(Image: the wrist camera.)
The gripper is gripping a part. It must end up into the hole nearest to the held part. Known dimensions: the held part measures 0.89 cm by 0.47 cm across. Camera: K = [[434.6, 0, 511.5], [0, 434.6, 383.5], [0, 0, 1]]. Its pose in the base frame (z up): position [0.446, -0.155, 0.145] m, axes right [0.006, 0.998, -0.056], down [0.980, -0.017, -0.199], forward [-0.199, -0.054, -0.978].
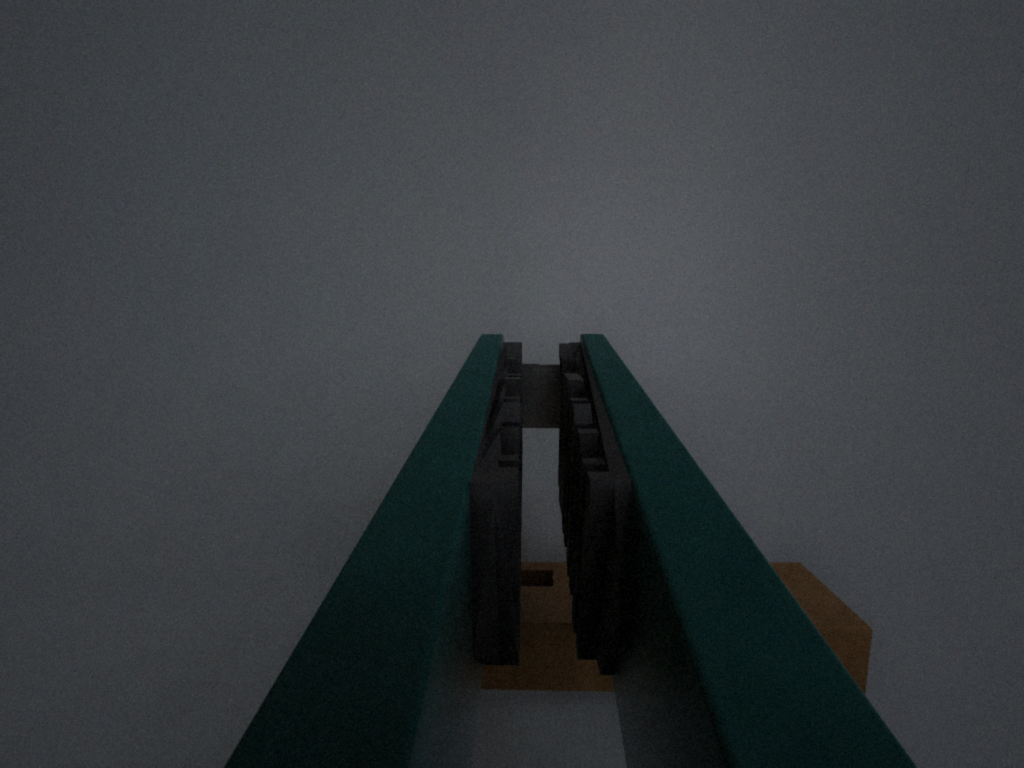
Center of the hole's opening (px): (529, 577)
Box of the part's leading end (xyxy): [516, 416, 561, 428]
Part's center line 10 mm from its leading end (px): (539, 376)
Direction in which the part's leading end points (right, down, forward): [0.02, 0.91, 0.42]
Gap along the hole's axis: 32.7 mm
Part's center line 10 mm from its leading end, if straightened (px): (537, 372)
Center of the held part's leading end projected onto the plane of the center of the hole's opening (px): (540, 571)
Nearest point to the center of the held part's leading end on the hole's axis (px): (526, 424)

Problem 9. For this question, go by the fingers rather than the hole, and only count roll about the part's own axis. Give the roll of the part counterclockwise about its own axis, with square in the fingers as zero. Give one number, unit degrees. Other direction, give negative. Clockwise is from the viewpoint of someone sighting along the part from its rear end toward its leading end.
0

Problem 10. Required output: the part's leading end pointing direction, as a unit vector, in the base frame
[0.81, -0.02, -0.59]

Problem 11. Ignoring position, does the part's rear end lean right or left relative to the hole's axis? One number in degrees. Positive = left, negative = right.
-1

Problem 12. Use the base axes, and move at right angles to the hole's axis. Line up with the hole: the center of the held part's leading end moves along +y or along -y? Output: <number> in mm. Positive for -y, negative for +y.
+2.4

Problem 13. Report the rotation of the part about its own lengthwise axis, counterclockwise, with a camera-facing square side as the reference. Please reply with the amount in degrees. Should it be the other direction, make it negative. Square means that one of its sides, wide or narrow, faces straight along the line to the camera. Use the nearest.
+1

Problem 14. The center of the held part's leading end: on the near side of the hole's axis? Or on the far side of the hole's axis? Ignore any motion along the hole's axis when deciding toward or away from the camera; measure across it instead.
Far side

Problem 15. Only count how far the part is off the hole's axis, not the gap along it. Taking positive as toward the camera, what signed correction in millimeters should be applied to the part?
+2.1 mm

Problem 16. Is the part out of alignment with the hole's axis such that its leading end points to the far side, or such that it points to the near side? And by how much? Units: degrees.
Far side, 16 degrees

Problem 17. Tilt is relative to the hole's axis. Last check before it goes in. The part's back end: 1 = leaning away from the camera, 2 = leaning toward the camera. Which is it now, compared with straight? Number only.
2

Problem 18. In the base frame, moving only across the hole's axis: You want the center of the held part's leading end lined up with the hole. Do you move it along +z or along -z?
+z

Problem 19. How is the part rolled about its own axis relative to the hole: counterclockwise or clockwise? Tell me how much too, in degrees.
Clockwise, 1 degree

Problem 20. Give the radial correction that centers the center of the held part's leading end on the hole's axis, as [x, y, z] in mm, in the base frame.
[0.7, -2.4, 2.0]
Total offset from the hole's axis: 3.2 mm
